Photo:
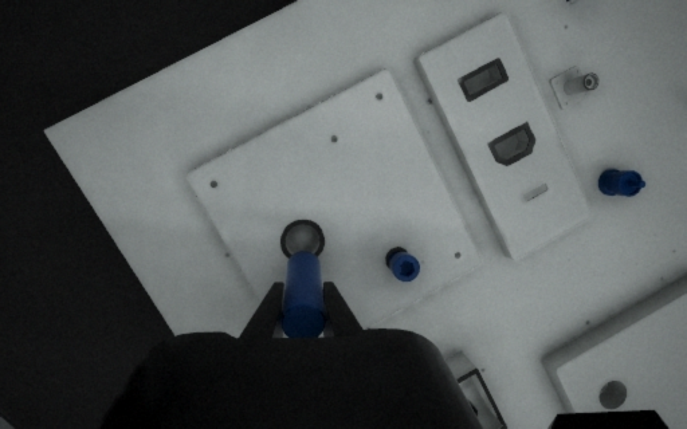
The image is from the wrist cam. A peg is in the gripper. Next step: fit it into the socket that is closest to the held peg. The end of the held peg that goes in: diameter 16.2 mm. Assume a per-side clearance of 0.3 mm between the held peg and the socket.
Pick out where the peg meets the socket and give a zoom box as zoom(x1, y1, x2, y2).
zoom(210, 190, 350, 330)
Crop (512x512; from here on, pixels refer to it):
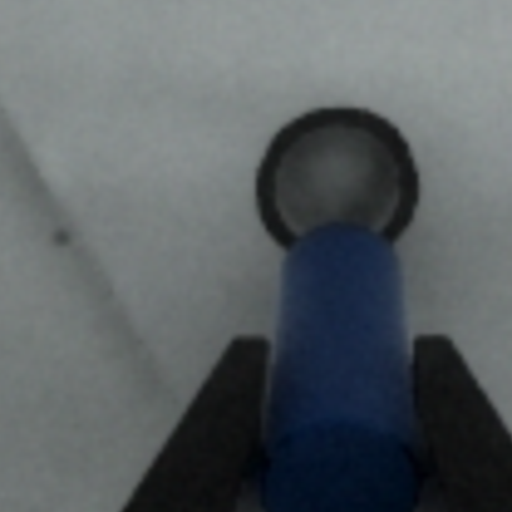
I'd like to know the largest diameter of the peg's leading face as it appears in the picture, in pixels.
124 px
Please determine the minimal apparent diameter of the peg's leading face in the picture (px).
112 px
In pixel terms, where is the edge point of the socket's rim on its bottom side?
(338, 250)
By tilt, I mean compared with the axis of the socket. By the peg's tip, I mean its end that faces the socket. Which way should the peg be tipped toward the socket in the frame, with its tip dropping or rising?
dropping
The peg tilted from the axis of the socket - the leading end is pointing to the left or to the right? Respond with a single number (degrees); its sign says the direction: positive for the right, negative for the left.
1
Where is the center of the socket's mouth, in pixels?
(337, 188)
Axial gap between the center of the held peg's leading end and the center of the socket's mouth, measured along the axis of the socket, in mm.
Can't tell exactly from nearly end-on: probably 0 to 20 mm. A side view would settle it.
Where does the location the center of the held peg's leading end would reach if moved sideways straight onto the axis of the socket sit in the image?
(338, 197)
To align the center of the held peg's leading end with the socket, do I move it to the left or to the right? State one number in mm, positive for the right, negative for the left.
-0.3
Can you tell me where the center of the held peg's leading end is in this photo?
(341, 277)
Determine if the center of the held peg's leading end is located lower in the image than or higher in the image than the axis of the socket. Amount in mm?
lower, 10.7 mm
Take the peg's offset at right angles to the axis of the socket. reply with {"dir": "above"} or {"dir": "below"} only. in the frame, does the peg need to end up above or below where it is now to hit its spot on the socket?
{"dir": "above"}
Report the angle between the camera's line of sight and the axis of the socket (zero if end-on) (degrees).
10 degrees
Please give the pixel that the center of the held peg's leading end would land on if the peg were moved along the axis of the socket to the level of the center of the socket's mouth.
(340, 265)
